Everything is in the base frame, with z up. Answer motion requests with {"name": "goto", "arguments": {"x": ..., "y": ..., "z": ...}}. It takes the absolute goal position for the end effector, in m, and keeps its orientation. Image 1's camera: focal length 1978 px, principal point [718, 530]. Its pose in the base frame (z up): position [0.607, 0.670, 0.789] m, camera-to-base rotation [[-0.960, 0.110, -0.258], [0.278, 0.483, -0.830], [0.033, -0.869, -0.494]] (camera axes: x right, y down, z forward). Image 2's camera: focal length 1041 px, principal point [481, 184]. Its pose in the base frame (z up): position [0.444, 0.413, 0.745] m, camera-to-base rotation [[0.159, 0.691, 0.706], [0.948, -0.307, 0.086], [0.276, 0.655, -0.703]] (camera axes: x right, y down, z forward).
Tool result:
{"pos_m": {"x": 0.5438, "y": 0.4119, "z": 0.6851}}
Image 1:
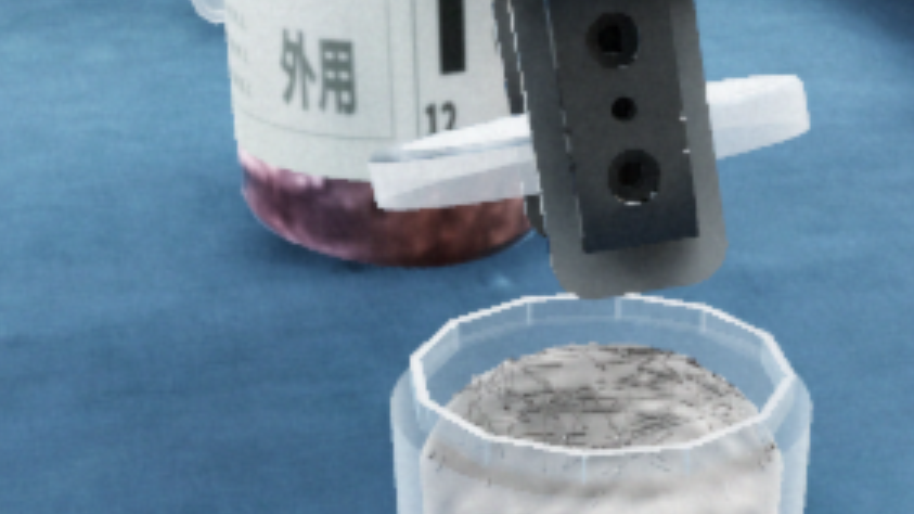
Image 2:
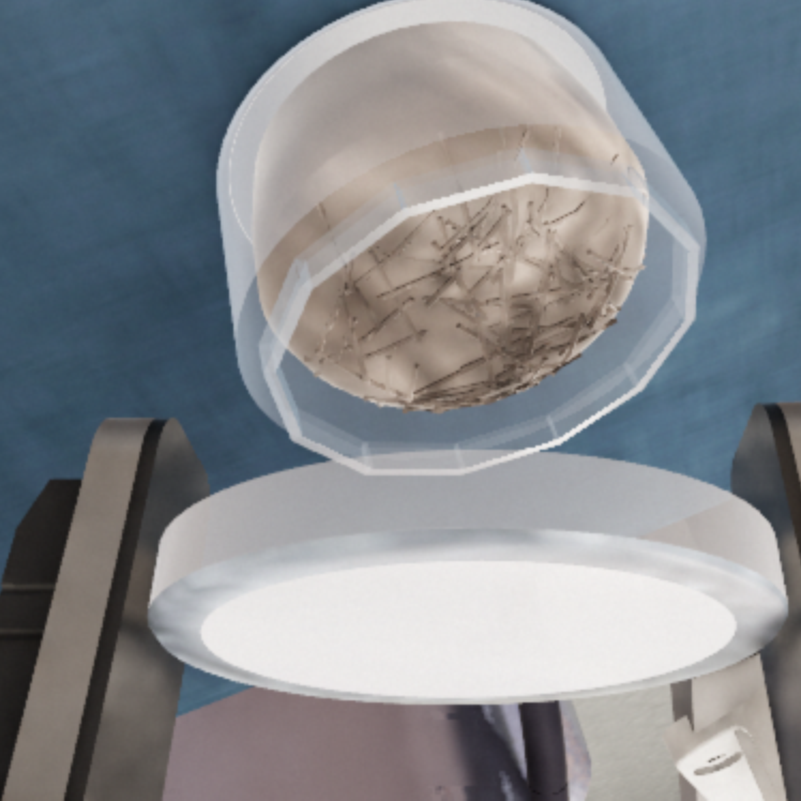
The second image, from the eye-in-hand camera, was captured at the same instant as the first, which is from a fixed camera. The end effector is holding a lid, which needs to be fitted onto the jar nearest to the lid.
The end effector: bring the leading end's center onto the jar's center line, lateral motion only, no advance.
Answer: {"name": "goto", "arguments": {"x": 0.5449, "y": 0.4223, "z": 0.6851}}

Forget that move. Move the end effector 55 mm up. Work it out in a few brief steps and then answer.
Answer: Now at {"x": 0.5438, "y": 0.4119, "z": 0.6851}
Move by {"x": 0.0000, "y": 0.0000, "z": 0.0550}
x: 0.5438 + 0.0000 = 0.5438
y: 0.4119 + 0.0000 = 0.4119
z: 0.6851 + 0.0550 = 0.7401
=> {"name": "goto", "arguments": {"x": 0.5438, "y": 0.4119, "z": 0.7401}}
